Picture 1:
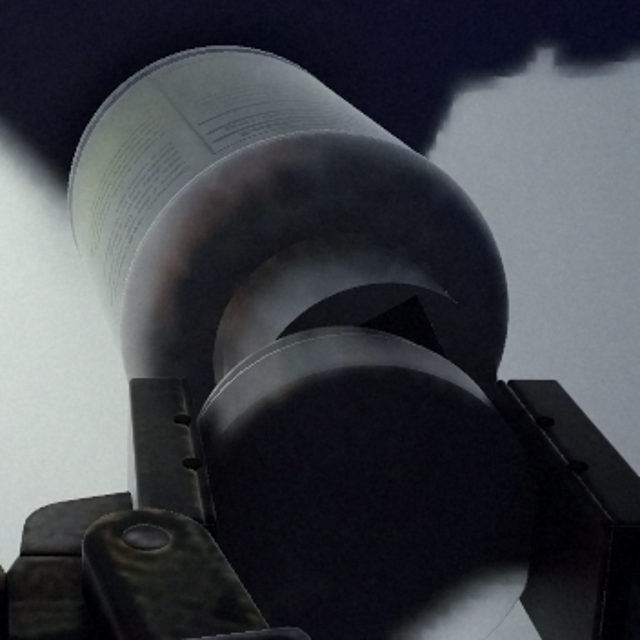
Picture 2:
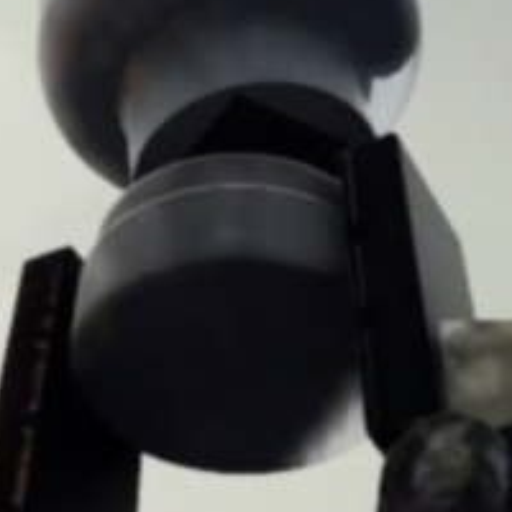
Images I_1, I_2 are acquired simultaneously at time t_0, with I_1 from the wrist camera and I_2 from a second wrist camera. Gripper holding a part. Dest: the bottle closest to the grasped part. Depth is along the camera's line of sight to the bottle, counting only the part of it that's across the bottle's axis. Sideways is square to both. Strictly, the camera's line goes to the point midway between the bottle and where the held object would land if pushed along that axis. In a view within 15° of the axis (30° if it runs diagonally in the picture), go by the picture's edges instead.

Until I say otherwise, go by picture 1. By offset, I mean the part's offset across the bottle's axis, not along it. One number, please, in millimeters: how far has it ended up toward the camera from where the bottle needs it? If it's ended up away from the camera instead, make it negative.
-1.1 mm

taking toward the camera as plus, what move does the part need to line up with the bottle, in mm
+1.1 mm

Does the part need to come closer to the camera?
Yes.

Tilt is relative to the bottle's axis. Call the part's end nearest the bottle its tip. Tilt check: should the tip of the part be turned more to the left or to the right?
left

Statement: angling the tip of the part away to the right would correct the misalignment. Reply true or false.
false

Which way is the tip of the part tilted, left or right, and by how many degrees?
Right, 4.3 degrees

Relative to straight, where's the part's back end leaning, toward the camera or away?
It's leaning toward the camera.

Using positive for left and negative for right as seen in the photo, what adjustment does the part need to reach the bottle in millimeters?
-8.4 mm

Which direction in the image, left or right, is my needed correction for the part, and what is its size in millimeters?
Right, 8.4 mm

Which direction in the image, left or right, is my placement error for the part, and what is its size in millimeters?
Left, 8.4 mm
